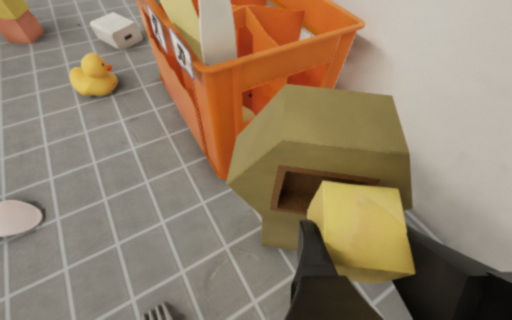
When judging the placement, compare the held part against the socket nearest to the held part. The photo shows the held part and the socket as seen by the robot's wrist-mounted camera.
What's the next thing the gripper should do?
Swing the held part's rear end 4° closer to the camera, pivoting on its leading end. Shift the held part 14 mm left. Then guide it straight in.

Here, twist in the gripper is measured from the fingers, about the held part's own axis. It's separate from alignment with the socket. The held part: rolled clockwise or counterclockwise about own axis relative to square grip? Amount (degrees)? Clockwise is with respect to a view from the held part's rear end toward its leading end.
0°

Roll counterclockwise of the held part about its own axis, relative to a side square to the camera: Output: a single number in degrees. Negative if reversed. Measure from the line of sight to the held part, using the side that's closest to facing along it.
-22

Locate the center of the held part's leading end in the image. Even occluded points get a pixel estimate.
(347, 199)

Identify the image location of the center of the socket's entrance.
(317, 196)

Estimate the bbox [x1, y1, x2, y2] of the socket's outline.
[276, 170, 372, 216]

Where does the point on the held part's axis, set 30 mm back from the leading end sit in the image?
(354, 263)

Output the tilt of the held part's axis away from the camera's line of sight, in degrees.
66°

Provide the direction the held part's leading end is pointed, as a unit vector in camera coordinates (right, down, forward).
[0.10, -0.84, 0.53]

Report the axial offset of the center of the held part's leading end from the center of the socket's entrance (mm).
2 mm

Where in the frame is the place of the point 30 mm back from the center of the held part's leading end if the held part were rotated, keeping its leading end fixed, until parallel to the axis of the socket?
(354, 262)

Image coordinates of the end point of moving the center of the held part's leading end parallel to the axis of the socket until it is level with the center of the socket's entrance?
(347, 195)

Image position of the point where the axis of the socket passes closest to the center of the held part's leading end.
(318, 200)
